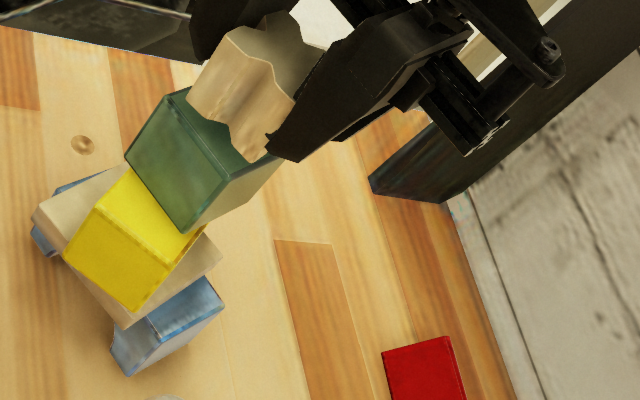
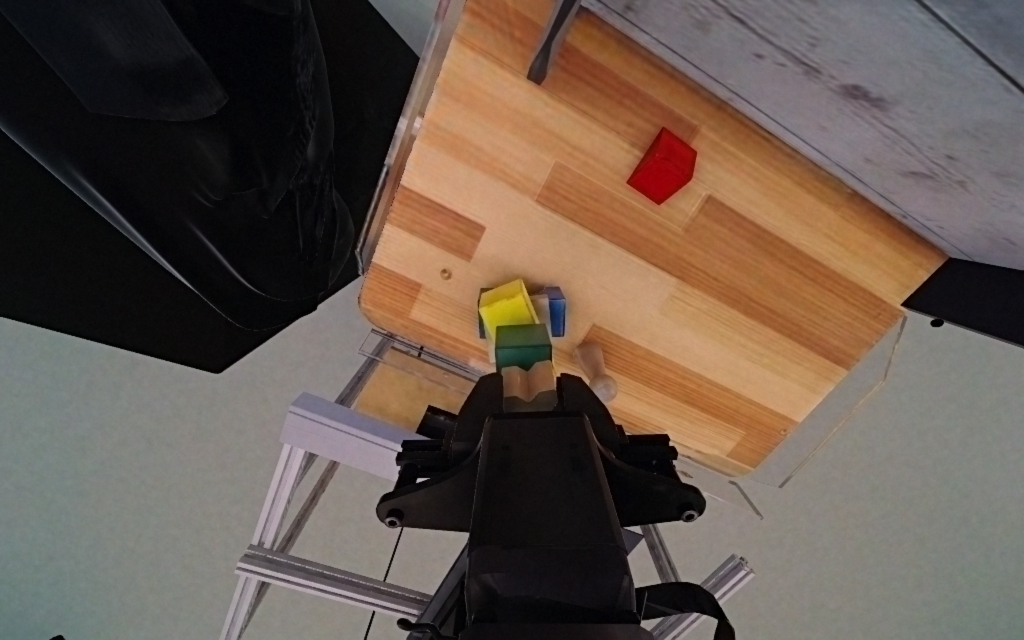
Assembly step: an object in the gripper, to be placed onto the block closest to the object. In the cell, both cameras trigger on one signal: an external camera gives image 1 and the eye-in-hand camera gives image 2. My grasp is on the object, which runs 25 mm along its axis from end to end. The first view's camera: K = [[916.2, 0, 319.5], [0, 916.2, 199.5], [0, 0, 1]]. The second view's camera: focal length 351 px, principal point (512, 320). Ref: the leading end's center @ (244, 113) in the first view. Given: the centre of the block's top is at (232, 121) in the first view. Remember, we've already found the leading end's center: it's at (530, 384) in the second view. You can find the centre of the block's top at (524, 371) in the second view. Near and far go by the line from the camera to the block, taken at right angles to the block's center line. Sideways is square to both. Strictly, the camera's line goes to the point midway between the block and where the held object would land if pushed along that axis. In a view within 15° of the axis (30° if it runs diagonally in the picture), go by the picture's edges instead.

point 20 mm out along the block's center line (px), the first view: (267, 76)
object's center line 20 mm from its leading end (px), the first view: (279, 65)
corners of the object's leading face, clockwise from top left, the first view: (183, 98), (238, 65), (301, 128), (250, 166)
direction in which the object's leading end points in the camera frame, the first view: [-0.49, 0.55, 0.68]
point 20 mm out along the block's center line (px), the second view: (526, 393)
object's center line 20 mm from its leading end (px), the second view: (531, 409)
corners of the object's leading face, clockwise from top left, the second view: (501, 367), (550, 359), (558, 400), (511, 407)
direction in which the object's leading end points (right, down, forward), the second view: [0.01, -0.40, 0.92]
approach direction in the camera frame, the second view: [-0.02, -0.38, 0.93]
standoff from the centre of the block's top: 8.1 mm
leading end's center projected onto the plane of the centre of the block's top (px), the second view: (529, 376)
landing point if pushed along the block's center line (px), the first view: (230, 131)
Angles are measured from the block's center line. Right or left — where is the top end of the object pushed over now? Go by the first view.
It is pushed over to the left.
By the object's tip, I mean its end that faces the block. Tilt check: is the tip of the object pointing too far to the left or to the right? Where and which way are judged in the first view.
right
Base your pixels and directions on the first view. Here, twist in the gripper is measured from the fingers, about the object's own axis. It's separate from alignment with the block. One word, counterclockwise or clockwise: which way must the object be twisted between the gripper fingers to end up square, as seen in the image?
clockwise
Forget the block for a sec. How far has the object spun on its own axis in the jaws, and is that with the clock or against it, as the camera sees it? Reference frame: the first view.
9 degrees against the clock
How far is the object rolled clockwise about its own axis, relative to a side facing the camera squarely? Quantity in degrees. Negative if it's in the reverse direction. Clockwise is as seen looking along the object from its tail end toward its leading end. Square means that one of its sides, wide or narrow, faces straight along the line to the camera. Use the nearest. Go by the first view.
14
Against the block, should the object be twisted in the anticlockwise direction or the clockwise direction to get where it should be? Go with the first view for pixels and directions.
clockwise
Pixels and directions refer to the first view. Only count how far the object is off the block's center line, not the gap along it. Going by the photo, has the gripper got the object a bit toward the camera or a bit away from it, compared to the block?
A bit toward the camera, 3.6 mm.
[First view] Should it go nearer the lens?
No
